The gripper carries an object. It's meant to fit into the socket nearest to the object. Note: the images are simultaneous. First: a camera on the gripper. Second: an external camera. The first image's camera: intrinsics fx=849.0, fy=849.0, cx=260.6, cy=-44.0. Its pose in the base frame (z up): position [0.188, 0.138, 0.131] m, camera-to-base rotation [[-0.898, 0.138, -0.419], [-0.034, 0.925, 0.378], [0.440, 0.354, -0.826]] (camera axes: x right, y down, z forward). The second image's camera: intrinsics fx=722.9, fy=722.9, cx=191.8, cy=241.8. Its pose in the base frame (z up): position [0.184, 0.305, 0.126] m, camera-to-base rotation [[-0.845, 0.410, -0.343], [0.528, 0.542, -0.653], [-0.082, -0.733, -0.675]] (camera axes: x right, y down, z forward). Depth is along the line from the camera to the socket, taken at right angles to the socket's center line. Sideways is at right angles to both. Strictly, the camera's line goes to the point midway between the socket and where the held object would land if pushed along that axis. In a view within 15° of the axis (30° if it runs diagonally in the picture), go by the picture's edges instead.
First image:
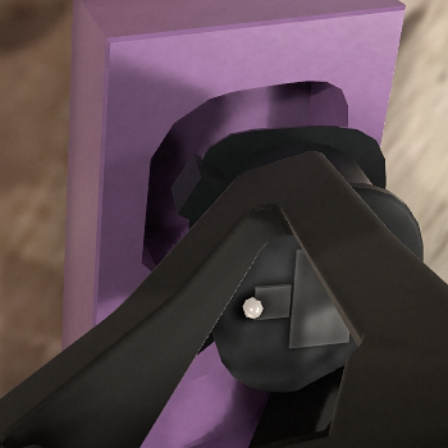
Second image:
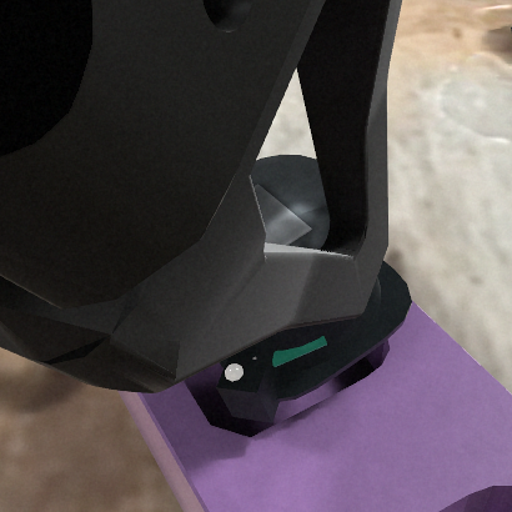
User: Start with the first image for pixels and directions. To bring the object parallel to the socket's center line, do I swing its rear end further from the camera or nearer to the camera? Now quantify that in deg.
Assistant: Further, 14°
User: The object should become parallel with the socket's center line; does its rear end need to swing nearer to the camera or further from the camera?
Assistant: Further
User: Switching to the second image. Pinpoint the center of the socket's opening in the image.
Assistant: (267, 329)
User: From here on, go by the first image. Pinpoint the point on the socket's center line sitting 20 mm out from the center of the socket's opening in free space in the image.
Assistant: (304, 251)
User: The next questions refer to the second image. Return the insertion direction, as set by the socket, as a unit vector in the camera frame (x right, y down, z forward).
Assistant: [0.08, 0.73, 0.68]
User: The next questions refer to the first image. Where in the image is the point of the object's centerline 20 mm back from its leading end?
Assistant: (309, 292)
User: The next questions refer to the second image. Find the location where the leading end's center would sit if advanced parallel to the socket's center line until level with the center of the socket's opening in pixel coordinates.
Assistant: (286, 338)
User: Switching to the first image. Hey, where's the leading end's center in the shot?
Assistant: (276, 222)
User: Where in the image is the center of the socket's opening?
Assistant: (250, 179)
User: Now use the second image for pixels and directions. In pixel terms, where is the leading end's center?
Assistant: (286, 310)
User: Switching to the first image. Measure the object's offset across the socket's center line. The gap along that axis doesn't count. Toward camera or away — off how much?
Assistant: 4.1 mm away from the camera.
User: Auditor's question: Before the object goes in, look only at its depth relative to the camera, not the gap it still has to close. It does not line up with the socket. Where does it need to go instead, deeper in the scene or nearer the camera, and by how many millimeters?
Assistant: Nearer the camera, 4.1 mm
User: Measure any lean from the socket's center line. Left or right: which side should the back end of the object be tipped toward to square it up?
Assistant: Right
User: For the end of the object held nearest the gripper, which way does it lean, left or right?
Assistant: left
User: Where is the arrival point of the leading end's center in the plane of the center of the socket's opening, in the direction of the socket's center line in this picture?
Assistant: (256, 195)
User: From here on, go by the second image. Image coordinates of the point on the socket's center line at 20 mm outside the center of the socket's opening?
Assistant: (265, 253)
